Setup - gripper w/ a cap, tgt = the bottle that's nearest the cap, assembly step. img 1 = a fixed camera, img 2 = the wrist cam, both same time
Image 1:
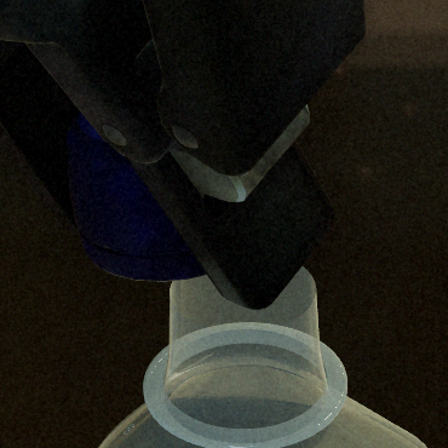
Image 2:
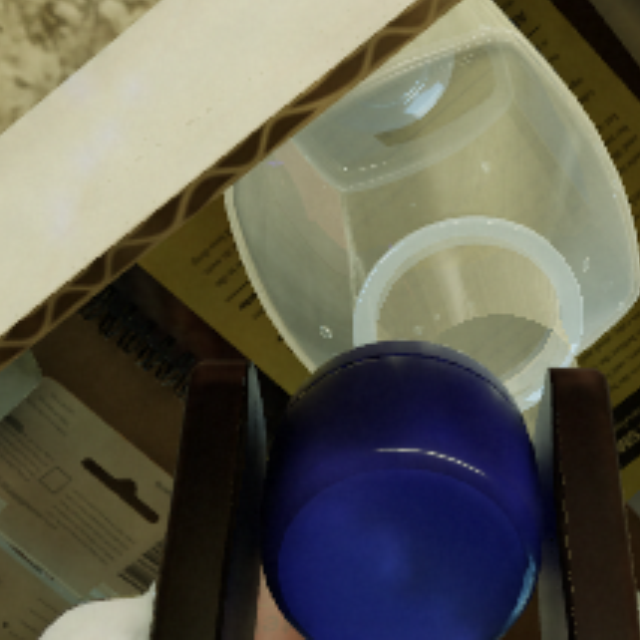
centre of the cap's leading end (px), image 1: (177, 235)
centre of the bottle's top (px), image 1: (242, 289)
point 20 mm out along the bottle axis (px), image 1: (240, 180)
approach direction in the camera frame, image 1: [0.02, 0.85, 0.53]
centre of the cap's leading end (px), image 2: (402, 445)
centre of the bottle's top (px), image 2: (492, 396)
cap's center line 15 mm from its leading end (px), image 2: (401, 526)
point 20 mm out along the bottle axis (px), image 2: (525, 493)
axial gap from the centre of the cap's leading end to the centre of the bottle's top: 0.59 cm
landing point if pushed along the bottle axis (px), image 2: (398, 417)
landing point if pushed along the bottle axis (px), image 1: (178, 266)
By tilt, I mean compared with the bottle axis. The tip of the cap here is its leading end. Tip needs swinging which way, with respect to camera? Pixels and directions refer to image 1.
Away from the camera.
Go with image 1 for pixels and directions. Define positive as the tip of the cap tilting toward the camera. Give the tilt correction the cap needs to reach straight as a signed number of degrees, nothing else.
-4
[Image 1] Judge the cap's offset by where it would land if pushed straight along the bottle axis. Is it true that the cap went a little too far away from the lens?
Yes
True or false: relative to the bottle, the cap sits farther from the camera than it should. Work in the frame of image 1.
True
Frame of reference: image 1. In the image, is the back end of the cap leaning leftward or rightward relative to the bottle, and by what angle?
Leftward, 5°
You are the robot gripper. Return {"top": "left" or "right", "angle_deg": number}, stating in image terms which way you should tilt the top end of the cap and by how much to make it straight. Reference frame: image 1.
{"top": "right", "angle_deg": 5}
